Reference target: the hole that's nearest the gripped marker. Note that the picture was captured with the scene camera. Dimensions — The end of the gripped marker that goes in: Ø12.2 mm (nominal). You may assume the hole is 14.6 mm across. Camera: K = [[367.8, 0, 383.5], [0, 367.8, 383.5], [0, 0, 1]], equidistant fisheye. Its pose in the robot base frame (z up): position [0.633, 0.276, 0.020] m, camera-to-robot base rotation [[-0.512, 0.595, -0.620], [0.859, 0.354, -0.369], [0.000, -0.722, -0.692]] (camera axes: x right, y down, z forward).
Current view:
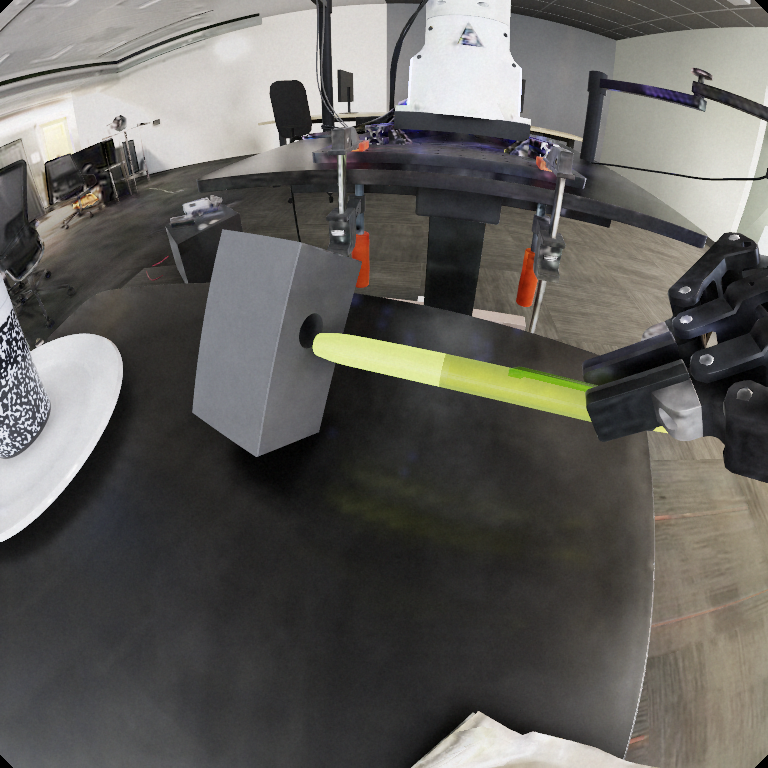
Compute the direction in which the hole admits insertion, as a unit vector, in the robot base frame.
[0.00, -1.00, 0.00]

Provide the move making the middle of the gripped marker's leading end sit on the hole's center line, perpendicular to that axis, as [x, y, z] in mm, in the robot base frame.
[-0.1, 0.0, 5.5]

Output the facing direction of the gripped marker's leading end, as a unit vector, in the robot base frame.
[0.22, -0.98, 0.00]

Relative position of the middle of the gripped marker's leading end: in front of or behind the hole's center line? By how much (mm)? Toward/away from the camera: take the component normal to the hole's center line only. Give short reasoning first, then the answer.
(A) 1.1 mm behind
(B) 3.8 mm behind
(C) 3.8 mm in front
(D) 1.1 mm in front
Leading end at (316, 343), hole at (311, 330)
Gap along the axis ≈ 2.1 mm
Pushed straight in, it lands at (312, 342)
Its miss has a component of 5.4 px away from the viewer
Scale that way ≈ 1.42 px/mm
Offset = 5.4 / 1.42 = 3.8 mm
Final answer: B

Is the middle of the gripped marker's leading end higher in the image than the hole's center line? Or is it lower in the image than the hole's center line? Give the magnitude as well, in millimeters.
lower, 3.9 mm

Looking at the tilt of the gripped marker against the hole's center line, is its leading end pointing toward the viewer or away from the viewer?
toward

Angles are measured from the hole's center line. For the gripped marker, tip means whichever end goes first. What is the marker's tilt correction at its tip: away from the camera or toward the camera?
The tip needs 9° away from the camera.
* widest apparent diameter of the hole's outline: 37 px
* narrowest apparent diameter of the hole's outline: 21 px
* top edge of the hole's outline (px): (318, 313)
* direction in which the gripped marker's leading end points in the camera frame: [-0.95, -0.22, 0.22]
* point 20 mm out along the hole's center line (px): (352, 346)
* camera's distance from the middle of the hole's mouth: 14.7 cm
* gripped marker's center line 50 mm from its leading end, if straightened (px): (430, 388)
